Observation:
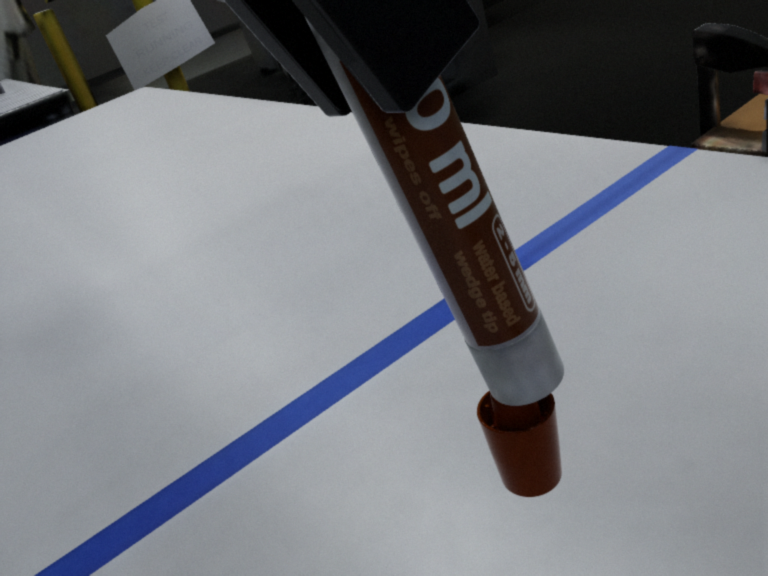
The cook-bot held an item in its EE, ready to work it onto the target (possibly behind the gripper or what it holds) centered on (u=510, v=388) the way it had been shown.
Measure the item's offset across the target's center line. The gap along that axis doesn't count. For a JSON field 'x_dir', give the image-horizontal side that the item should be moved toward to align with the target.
left
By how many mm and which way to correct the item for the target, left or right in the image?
4 mm left
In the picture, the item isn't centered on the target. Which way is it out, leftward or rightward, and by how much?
Rightward, 4 mm
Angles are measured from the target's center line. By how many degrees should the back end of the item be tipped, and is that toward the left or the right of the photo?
9.4°, toward the right.
